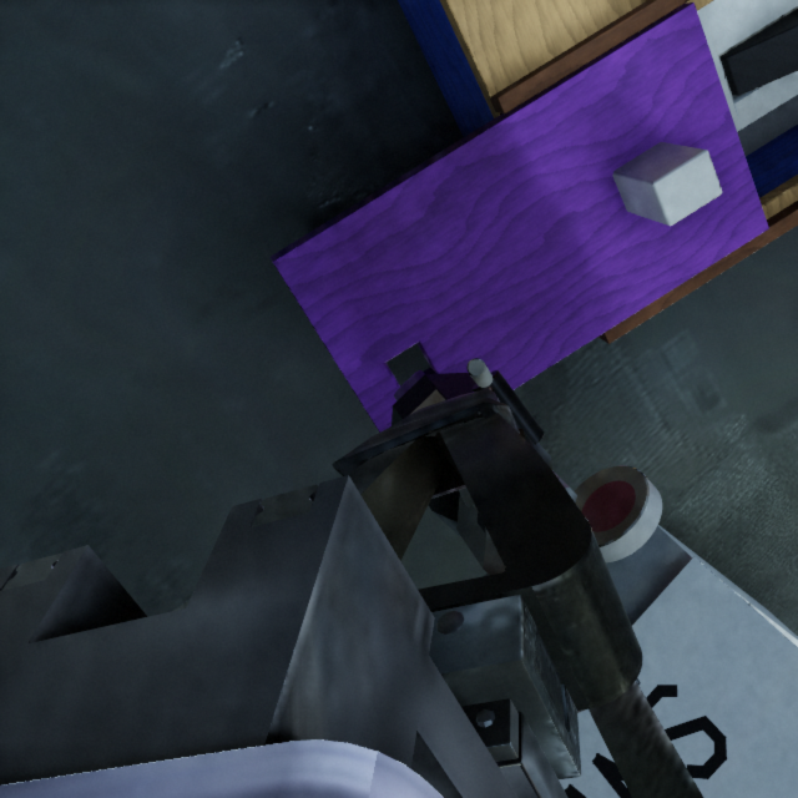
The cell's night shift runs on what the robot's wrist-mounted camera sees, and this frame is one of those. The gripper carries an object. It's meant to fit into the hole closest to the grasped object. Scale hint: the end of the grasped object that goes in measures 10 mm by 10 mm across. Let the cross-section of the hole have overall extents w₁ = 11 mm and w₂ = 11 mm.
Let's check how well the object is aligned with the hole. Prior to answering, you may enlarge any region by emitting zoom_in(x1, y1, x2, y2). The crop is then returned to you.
zoom_in(340, 300, 470, 430)
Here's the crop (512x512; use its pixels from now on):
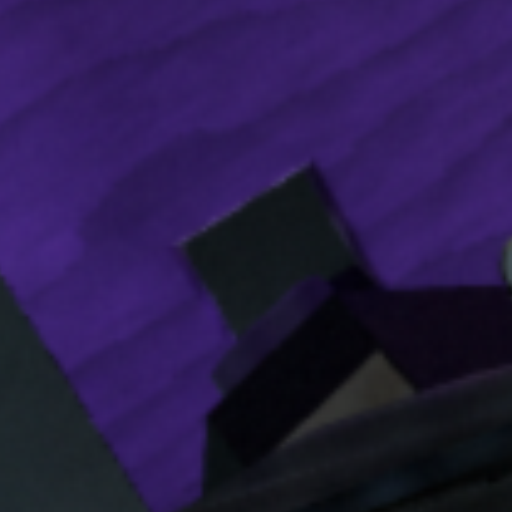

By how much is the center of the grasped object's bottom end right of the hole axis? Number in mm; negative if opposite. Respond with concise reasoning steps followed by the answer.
Leading end at [292, 350], hole at [282, 267]
Gap along the axis ≈ 21.2 mm
Pushed straight in, it lands at [213, 252]
Its miss has a component of 69.5 px left
Scale that way ≈ 13.08 px/mm
Offset = 69.5 / 13.08 = 5.3 mm
Final answer: -5.3

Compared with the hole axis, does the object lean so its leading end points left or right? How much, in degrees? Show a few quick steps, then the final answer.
Leading end at [292, 350]
10 mm back along its center line: [335, 403]
If it were straight, that would be at [334, 402]
The difference has a component of 1.2 px right
At about 14.64 px/mm, that's 1.2 / 14.64 = 0.1 mm
Its back end leans asin(0.1 / 10) = 1° that way, so its leading end points left
Final answer: Left, 1 degree

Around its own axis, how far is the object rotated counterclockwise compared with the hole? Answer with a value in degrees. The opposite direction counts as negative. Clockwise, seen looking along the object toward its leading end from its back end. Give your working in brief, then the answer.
Across its leading end, its midline runs from [249, 392] to [335, 309]
Matched to the hole, that would run from [241, 382] to [342, 319]
So it's rolled about 13° counterclockwise
Final answer: 13

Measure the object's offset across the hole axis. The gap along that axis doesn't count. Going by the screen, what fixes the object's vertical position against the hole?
Bring it lower

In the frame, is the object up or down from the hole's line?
It's up from the line in the frame.
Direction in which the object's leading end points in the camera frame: [-0.27, -0.35, 0.90]
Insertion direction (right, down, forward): [-0.26, -0.35, 0.90]
